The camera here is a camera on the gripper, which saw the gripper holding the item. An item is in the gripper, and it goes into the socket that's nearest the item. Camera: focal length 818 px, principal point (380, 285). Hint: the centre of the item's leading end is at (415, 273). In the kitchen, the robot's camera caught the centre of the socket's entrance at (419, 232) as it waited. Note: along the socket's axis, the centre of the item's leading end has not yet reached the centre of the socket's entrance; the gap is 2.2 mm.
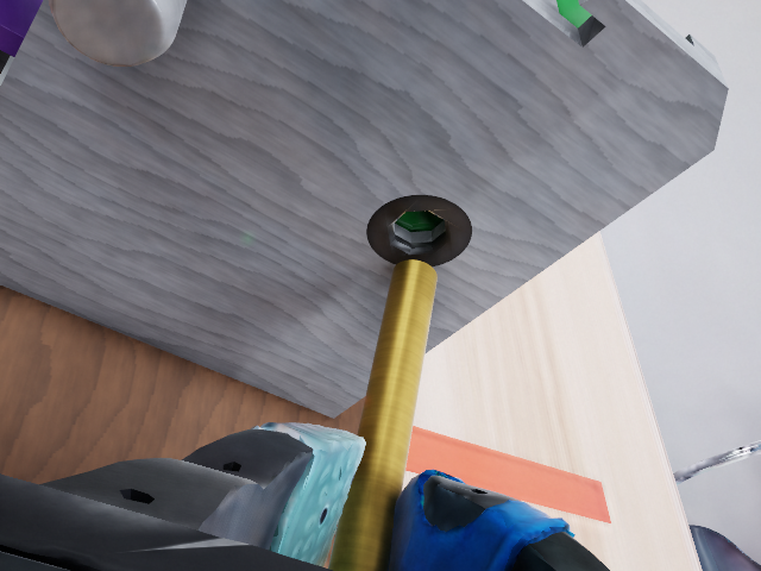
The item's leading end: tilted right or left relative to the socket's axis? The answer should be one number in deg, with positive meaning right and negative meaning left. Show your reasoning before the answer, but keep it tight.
Leading end at (415, 273)
50 mm back along its center line: (363, 541)
If it were straight, that would be at (412, 547)
The difference has a component of 48.1 px left
At about 7.31 px/mm, that's 48.1 / 7.31 = 6.6 mm
Its tail end leans asin(6.6 / 50) = 8° that way, so its leading end points right
Final answer: 8

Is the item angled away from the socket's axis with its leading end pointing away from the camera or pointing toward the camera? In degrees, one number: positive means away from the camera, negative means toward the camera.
1

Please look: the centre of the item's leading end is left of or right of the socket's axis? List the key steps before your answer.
Leading end at (415, 273), socket at (419, 232)
Gap along the axis ≈ 2.2 mm
Pushed straight in, it lands at (415, 263)
Its miss has a component of 3.8 px left
Scale that way ≈ 5.74 px/mm
Offset = 3.8 / 5.74 = 0.7 mm
Final answer: left

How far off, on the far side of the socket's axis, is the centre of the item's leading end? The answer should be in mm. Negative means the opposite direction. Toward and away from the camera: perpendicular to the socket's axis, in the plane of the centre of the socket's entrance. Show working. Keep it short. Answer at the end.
Leading end at (415, 273), socket at (419, 232)
Gap along the axis ≈ 2.2 mm
Pushed straight in, it lands at (415, 263)
Its miss has a component of 31.2 px away from the camera
Scale that way ≈ 3.93 px/mm
Offset = 31.2 / 3.93 = 7.9 mm
Final answer: 7.9

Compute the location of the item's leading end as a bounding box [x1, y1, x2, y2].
[393, 257, 437, 288]

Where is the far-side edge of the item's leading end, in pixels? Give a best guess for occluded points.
(415, 288)

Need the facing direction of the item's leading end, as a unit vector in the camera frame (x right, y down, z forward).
[0.17, -0.74, 0.65]
